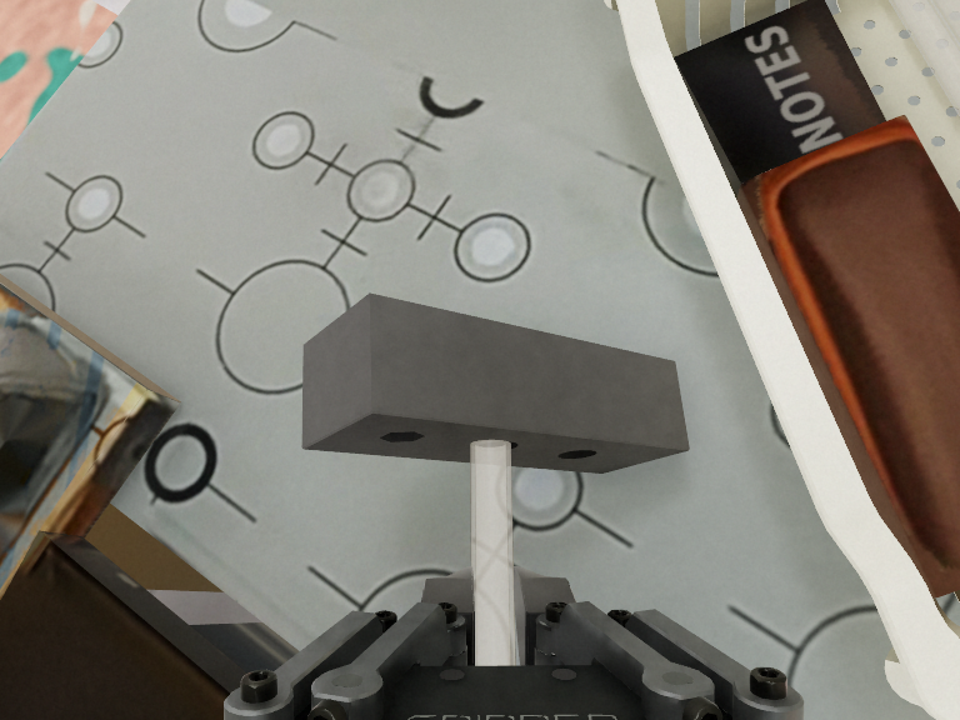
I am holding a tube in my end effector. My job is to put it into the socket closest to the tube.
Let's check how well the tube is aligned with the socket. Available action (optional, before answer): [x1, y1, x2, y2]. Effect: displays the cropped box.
[370, 390, 570, 590]
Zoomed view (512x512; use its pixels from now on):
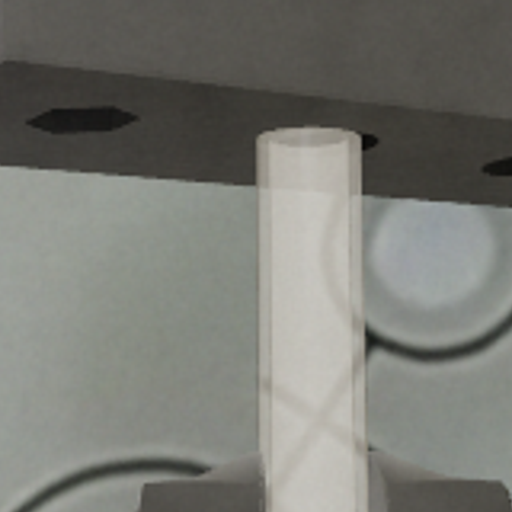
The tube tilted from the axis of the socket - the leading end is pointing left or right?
Right
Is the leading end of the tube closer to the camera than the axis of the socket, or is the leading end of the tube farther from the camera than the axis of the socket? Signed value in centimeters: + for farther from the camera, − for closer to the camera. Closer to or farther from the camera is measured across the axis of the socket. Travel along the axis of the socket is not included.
-0.7
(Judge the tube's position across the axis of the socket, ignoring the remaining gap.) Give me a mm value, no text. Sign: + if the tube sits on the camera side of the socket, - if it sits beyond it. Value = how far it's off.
7
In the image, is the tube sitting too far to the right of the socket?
No
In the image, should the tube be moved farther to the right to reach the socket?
Yes
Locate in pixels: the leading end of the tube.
[308, 138]
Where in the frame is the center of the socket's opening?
[325, 144]
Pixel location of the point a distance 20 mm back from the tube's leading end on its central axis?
[310, 300]
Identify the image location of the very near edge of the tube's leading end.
[307, 127]
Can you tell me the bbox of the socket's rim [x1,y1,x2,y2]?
[272, 132, 379, 157]
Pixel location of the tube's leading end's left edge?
[256, 139]
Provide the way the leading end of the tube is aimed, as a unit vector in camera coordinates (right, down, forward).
[-0.01, -0.95, 0.32]
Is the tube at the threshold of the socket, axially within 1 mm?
Yes
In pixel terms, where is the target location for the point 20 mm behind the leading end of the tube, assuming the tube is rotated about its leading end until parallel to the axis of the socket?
[320, 300]
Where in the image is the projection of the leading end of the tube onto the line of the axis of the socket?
[325, 148]
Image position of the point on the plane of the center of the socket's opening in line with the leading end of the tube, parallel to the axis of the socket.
[308, 134]
